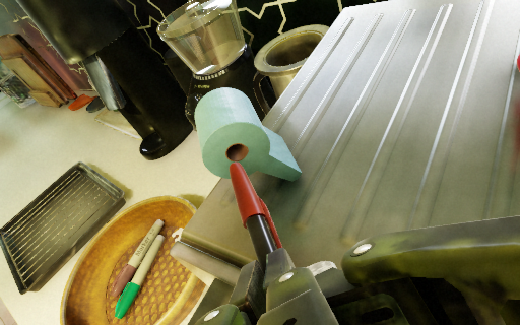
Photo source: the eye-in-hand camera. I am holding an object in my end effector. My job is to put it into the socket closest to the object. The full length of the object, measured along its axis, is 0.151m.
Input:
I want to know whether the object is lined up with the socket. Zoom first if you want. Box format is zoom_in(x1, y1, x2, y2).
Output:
zoom_in(190, 120, 310, 240)
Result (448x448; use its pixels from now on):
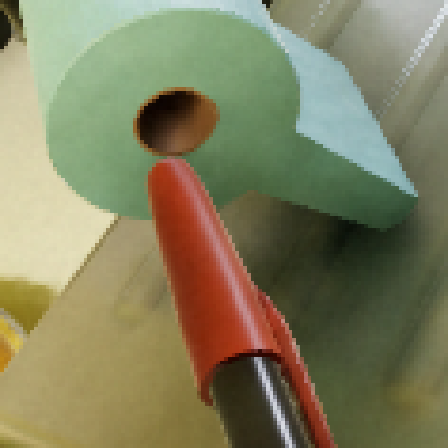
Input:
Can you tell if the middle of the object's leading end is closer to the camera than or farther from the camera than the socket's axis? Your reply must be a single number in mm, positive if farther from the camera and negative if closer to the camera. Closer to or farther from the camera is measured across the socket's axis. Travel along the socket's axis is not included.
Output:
-1.6
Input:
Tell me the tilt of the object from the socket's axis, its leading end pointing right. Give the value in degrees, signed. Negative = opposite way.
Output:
-2
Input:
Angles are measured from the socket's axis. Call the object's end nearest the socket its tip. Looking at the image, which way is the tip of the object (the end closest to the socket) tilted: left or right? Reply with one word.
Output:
left
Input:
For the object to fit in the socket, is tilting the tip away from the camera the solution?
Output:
Yes
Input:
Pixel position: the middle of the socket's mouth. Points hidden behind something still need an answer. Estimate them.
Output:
(176, 122)
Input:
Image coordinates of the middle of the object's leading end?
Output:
(168, 174)
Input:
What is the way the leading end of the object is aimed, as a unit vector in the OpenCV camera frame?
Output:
[-0.29, -0.65, 0.70]
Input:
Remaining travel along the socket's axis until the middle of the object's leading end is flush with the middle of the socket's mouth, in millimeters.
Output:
12.8 mm
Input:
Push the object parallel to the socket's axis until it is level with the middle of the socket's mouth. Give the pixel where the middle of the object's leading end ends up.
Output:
(152, 120)
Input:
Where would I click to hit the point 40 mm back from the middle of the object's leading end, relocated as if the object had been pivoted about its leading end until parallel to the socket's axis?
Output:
(235, 389)
